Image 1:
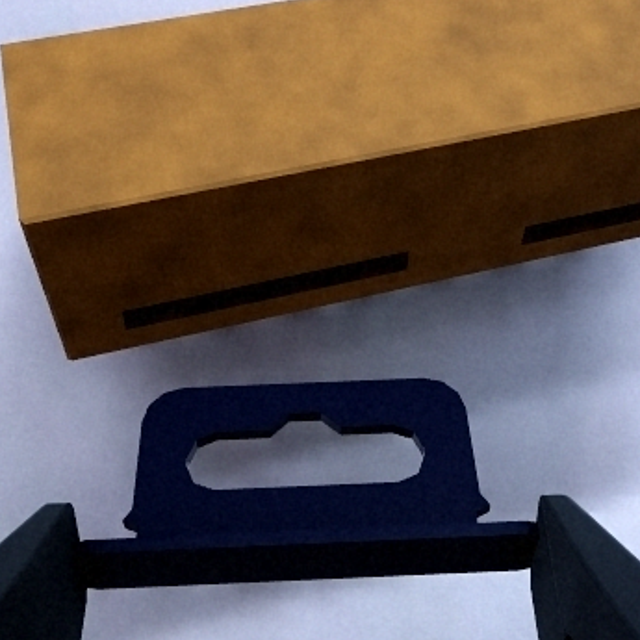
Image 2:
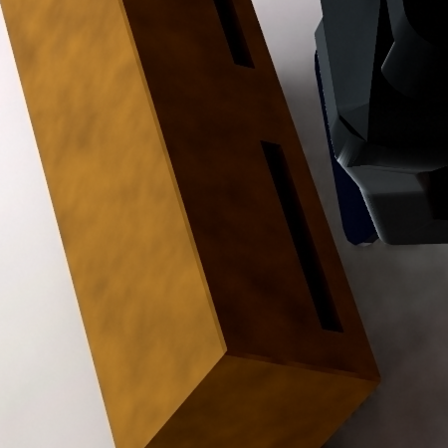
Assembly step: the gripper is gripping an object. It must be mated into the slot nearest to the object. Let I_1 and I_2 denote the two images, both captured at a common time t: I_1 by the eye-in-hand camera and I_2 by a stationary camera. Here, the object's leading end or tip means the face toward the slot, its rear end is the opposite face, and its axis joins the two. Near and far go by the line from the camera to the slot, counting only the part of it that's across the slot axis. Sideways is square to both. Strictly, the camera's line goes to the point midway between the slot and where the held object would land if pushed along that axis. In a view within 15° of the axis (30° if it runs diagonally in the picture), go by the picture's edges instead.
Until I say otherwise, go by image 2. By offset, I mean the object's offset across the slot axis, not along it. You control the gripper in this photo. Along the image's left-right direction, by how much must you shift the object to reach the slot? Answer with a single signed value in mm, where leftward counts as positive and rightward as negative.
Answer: -5.2 mm
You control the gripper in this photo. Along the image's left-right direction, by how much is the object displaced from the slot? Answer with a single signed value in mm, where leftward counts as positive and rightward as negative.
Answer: +5.2 mm
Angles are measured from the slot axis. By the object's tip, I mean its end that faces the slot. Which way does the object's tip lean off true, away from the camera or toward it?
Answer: Away
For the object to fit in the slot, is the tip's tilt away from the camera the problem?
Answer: Yes
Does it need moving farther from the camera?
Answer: Yes.
